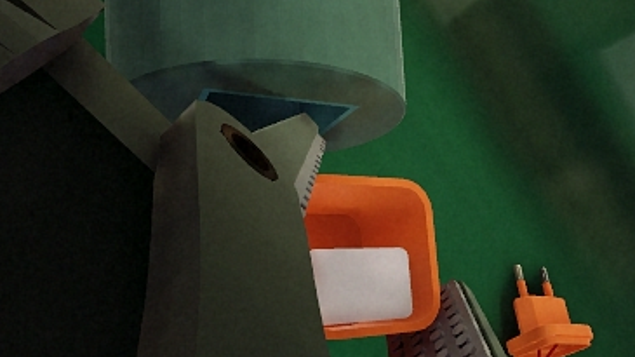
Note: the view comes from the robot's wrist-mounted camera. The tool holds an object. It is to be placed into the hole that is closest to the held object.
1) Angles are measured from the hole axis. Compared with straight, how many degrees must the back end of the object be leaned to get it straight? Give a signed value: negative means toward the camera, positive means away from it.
+2.0°

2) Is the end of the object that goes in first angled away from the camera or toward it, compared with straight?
away

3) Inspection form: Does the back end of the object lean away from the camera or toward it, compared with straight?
The back end leans 2.0° toward the camera.

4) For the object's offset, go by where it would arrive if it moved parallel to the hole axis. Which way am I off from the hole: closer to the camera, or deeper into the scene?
Closer to the camera.

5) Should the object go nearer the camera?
No

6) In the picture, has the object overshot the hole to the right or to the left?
It has overshot to the right.

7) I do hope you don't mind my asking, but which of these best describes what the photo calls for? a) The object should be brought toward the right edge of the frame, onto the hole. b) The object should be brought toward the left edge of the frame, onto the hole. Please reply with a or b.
b

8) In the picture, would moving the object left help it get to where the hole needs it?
Yes
